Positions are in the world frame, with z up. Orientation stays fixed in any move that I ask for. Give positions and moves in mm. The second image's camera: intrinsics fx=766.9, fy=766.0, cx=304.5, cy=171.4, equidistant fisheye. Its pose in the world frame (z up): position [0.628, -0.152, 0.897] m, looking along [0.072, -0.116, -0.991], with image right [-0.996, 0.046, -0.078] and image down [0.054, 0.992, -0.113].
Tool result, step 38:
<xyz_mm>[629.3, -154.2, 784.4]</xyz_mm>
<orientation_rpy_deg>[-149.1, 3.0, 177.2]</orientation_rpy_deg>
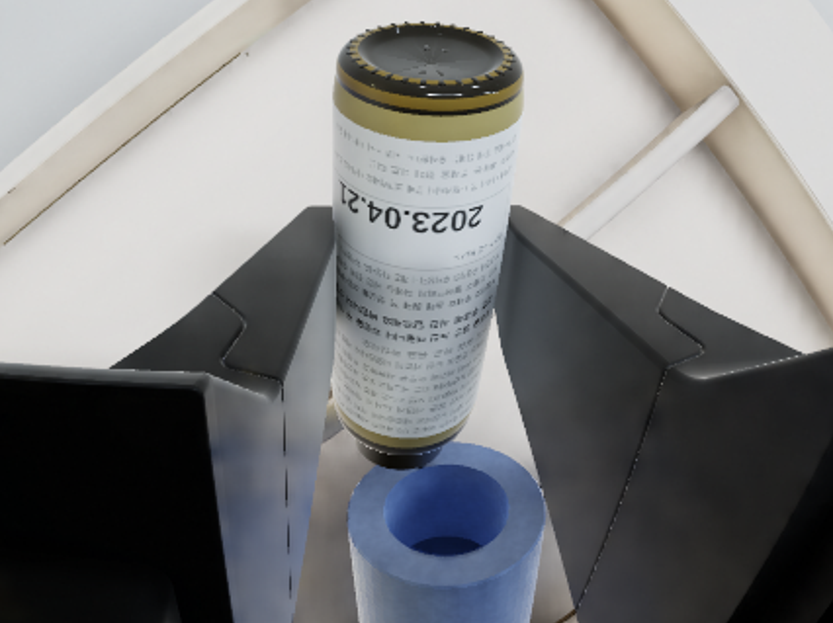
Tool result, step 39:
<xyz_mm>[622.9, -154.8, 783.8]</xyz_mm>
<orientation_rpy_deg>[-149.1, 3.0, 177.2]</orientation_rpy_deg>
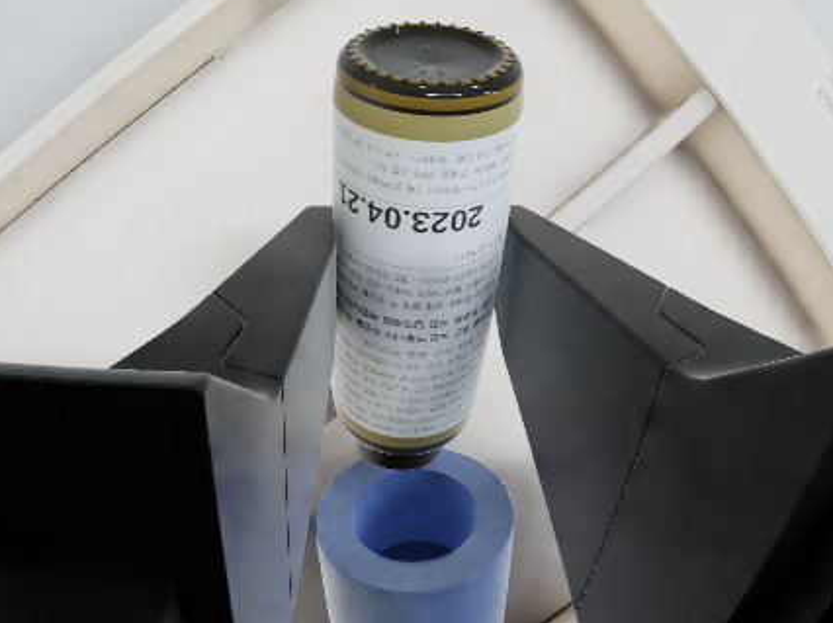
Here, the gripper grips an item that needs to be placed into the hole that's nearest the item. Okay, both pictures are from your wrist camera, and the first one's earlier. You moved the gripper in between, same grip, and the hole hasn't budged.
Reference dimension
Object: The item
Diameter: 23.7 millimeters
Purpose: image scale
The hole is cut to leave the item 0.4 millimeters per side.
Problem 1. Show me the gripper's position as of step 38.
[629.3, -154.2, 784.4]
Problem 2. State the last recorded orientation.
[-149.1, 3.0, 177.2]
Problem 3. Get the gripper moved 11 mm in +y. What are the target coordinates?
[622.9, -143.8, 783.8]
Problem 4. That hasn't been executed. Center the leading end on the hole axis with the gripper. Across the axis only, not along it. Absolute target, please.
[620.8, -156.0, 781.8]
